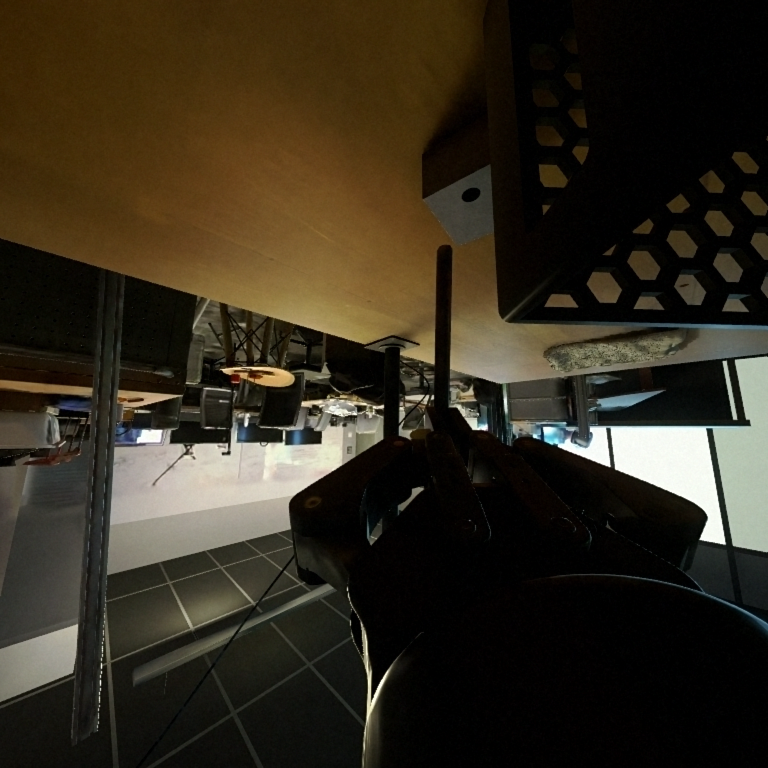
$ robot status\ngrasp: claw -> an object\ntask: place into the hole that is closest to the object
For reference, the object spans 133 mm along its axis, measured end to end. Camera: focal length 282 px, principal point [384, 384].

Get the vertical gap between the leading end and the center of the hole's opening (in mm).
32.8 mm
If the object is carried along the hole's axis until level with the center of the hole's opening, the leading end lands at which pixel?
[443, 198]
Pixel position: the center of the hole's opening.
[470, 195]
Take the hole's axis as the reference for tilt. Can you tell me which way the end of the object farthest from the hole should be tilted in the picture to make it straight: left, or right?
Right
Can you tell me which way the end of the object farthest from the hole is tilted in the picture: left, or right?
Left
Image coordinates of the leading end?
[444, 247]
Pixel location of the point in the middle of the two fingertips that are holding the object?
[440, 421]
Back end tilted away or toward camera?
away
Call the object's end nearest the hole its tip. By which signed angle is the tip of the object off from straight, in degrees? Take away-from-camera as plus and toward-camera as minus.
-11.3°
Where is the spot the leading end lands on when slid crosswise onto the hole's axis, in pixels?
[472, 244]
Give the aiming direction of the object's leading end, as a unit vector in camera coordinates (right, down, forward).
[0.01, -1.00, -0.04]
